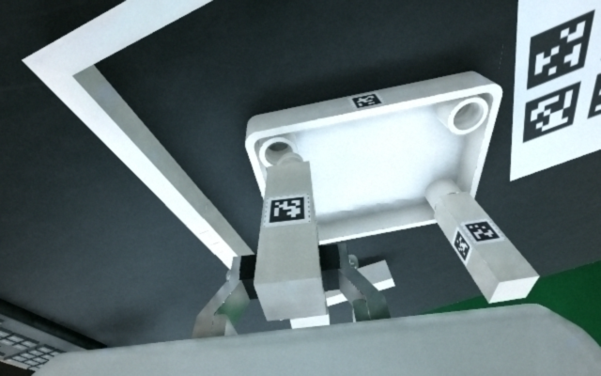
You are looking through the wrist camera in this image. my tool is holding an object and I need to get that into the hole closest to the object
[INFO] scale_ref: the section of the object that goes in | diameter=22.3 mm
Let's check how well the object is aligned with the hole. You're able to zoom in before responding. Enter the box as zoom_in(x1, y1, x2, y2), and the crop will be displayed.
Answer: zoom_in(200, 120, 320, 240)
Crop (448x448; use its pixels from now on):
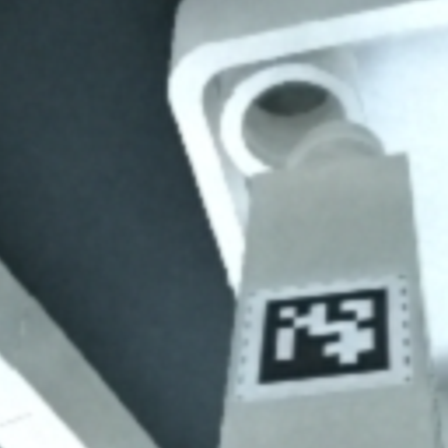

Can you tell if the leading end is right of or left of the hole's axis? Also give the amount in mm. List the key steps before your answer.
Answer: Leading end at (341, 159), hole at (295, 129)
Gap along the axis ≈ 12.6 mm
Pushed straight in, it lands at (337, 128)
Its miss has a component of 41.5 px right
Scale that way ≈ 4.42 px/mm
Offset = 41.5 / 4.42 = 9.4 mm
Answer: right, 9.4 mm

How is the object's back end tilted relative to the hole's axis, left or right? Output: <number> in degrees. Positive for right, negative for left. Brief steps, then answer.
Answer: Leading end at (341, 159)
50 mm back along its center line: (341, 302)
If it were straight, that would be at (360, 312)
The difference has a component of 17.5 px left
At about 5.5 px/mm, that's 17.5 / 5.5 = 3.2 mm
Its back end leans asin(3.2 / 50) = 4° that way, so its leading end points right
Answer: -4

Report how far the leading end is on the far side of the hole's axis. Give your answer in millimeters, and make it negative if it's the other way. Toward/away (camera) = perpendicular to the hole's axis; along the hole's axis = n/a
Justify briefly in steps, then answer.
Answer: Leading end at (341, 159), hole at (295, 129)
Gap along the axis ≈ 12.6 mm
Pushed straight in, it lands at (337, 128)
Its miss has a component of 3.0 px away from the camera
Scale that way ≈ 3.79 px/mm
Offset = 3.0 / 3.79 = 0.8 mm
Answer: 0.8

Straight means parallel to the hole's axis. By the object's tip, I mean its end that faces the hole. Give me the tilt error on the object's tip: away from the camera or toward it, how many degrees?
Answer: Away from the camera, 3°

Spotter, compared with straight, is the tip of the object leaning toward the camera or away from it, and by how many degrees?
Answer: Away from the camera, 3°
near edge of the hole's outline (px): (290, 81)
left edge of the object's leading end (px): (295, 162)
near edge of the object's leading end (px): (337, 118)
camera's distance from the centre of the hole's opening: 25.0 cm
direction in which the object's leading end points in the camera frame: [-0.03, -0.58, 0.81]
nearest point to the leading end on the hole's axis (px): (297, 160)
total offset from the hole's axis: 9.4 mm
